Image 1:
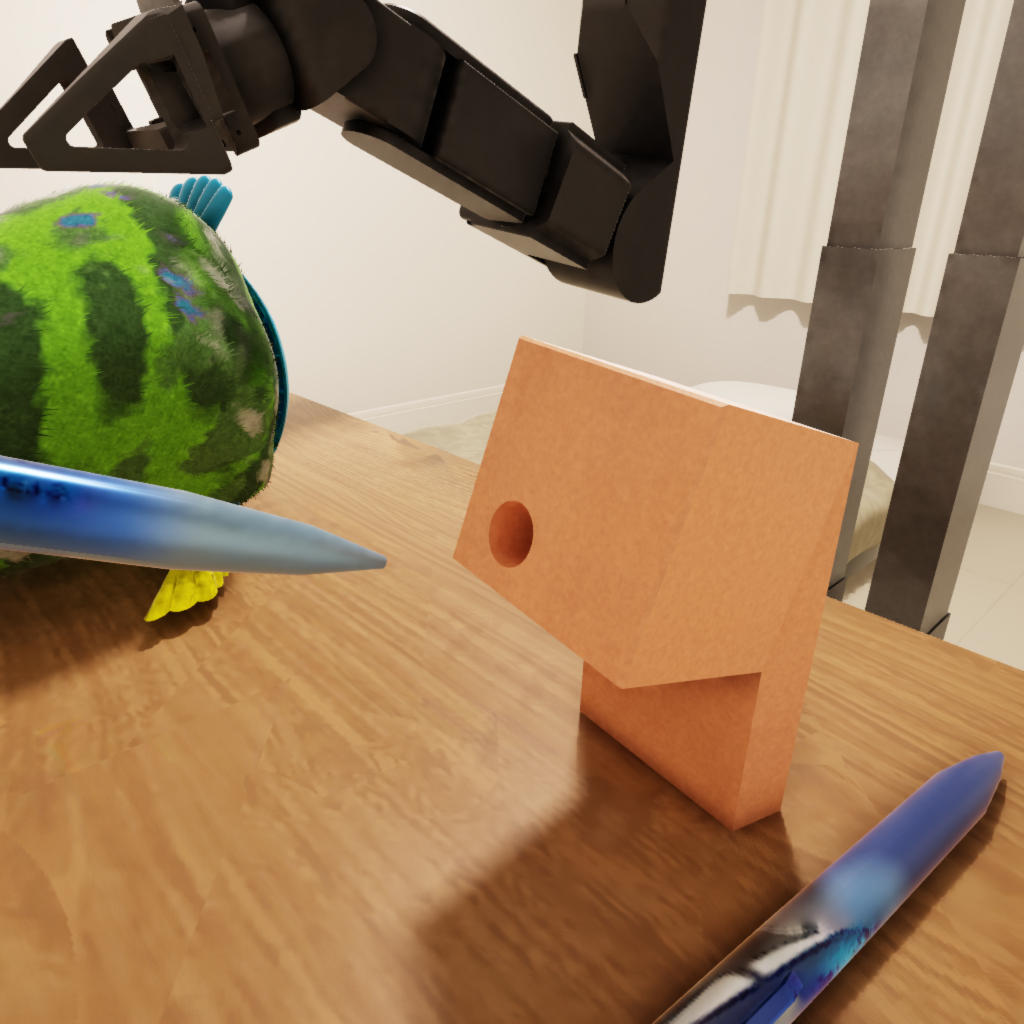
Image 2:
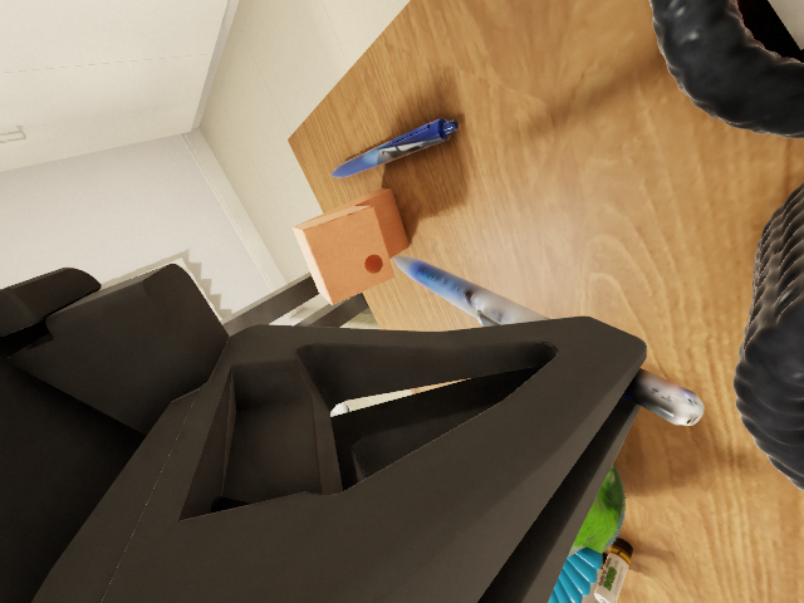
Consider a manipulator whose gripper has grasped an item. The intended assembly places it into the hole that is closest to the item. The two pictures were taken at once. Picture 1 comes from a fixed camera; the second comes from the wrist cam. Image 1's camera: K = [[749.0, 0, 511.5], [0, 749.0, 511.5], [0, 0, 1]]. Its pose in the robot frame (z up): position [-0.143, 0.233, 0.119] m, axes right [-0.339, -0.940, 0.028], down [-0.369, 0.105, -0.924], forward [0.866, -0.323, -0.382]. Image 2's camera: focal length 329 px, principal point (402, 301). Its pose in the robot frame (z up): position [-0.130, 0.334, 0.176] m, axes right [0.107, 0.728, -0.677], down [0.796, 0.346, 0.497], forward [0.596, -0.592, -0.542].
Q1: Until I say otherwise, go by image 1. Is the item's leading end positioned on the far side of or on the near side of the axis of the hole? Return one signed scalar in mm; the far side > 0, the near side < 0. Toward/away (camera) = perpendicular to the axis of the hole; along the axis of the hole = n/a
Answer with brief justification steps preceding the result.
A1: Image 1: leading end at (382, 562), hole at (510, 534)
Image 2: leading end at (394, 257), hole at (373, 264)
Let g be the gap along the axis, d the offset away from image 1's camera, and s the offset downward in image 1
s ≈ 5.7 mm
In image 1 it looks 18.7 mm out along the axis: 0.76 g + 0.65 d - 0.02 s = 18.7
In image 2 it looks 9.4 mm out along the axis: 0.38 g + 0.82 d + 0.42 s = 9.4
Solving: g = 28.9 mm, d = -4.9 mm
Answer: -4.9

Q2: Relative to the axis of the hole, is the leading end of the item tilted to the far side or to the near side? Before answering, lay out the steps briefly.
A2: If it were straight, the item would be seen about 59° from end-on
It's seen about 57° from end-on
Its tail end leans 59 - 57 = 2° to the near side, so its leading end points to the far side
Answer: far side
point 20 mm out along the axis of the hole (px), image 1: (417, 527)
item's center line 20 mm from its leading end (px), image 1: (255, 542)
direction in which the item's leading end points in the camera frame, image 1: [0.73, 0.17, 0.67]
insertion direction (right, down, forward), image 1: [0.75, 0.07, 0.65]
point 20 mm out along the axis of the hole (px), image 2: (386, 268)
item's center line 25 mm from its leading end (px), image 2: (411, 266)
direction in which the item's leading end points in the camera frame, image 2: [-0.34, -0.29, 0.89]
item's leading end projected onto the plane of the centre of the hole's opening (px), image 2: (375, 252)
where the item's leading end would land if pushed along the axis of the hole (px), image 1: (526, 567)

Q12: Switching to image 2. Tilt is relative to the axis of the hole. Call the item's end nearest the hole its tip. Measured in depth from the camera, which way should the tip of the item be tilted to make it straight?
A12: Toward the camera

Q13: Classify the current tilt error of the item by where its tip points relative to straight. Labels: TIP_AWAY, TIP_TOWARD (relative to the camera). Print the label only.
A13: TIP_AWAY
